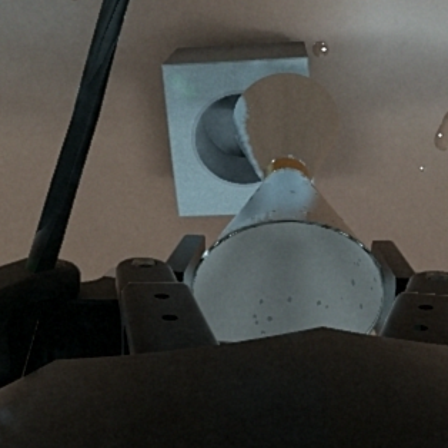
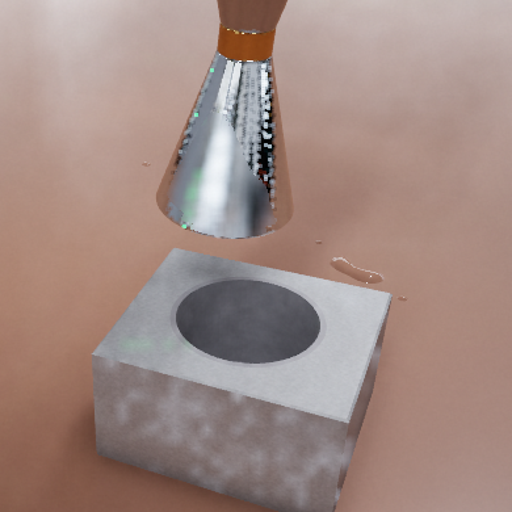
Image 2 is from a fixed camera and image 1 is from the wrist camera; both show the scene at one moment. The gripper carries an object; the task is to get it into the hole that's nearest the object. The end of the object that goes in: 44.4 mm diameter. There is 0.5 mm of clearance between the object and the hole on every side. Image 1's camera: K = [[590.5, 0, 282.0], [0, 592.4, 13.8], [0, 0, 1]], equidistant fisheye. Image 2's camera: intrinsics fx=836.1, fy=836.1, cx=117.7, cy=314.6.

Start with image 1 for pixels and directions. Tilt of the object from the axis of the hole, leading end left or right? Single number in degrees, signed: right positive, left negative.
0
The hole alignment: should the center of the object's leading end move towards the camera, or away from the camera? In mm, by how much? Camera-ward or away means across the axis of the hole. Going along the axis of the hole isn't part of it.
18.8 mm away
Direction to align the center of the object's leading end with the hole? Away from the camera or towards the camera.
away
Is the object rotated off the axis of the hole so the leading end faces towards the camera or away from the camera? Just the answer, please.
towards
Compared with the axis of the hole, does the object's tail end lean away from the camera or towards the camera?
away
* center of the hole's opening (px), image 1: x=242, y=140
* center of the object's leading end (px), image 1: x=286, y=123
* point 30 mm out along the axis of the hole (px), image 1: x=238, y=163
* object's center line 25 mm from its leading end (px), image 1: x=286, y=148
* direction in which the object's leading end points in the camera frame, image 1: [0.00, -0.20, 0.98]
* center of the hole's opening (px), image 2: x=247, y=318
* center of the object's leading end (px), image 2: x=224, y=202
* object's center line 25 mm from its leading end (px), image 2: x=233, y=130
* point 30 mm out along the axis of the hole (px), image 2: x=254, y=236
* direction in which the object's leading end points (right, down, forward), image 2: [-0.04, 0.79, 0.62]
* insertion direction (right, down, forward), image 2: [0.02, 0.81, 0.58]
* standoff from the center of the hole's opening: 28.1 mm
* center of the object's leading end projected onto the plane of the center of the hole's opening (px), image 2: x=220, y=275
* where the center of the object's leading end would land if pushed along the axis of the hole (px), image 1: x=285, y=104
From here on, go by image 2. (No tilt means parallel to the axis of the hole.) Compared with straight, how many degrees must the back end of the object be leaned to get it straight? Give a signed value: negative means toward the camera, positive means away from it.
+2°
